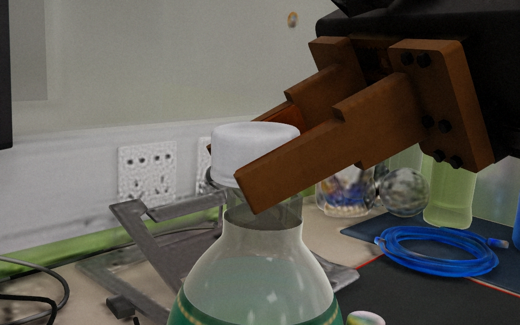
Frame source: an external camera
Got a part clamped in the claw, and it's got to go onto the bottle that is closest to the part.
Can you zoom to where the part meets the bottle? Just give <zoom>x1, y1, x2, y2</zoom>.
<zoom>180, 80, 350, 250</zoom>
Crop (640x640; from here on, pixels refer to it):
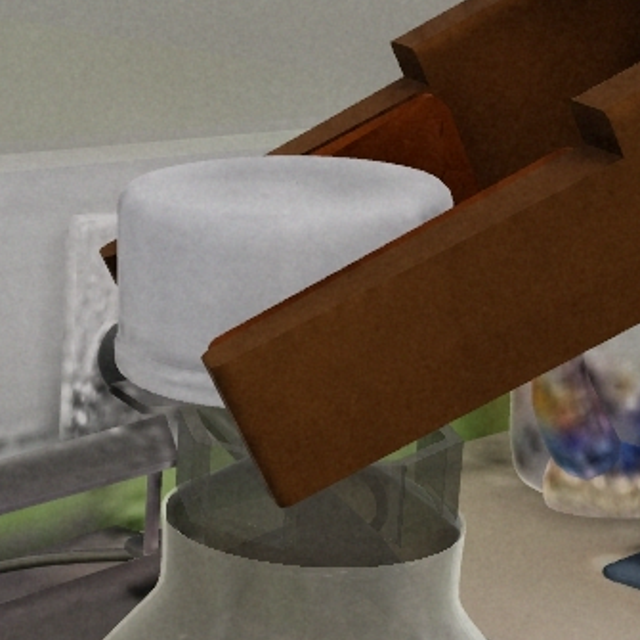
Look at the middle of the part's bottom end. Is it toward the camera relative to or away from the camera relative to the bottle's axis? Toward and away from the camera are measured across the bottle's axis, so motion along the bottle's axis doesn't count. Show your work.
Lower end at (286, 360), bottle at (319, 423)
Gap along the axis ≈ 4.2 mm
Pushed straight on, it lands at (283, 405)
Its miss has a component of 15.8 px away from the camera
Scale that way ≈ 3.21 px/mm
Offset = 15.8 / 3.21 = 4.9 mm
Answer: away
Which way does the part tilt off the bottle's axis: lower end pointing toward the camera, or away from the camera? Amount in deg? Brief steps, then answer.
If it were straight, the part would be seen about 75° from end-on
It's seen about 74° from end-on
Its upper end leans 75 - 74 = 1° toward the camera, so its lower end points away from the camera
Answer: away, 1°
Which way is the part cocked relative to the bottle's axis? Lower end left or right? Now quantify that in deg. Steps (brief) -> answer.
Lower end at (286, 360)
10 mm back along its center line: (285, 250)
If it were straight, that would be at (293, 250)
The difference has a component of 7.3 px left
At about 11.38 px/mm, that's 7.3 / 11.38 = 0.6 mm
Its upper end leans asin(0.6 / 10) = 3° that way, so its lower end points right
Answer: right, 3°
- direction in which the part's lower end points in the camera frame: [0.01, 0.97, 0.26]
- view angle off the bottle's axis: 73°
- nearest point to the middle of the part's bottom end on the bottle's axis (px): (322, 377)
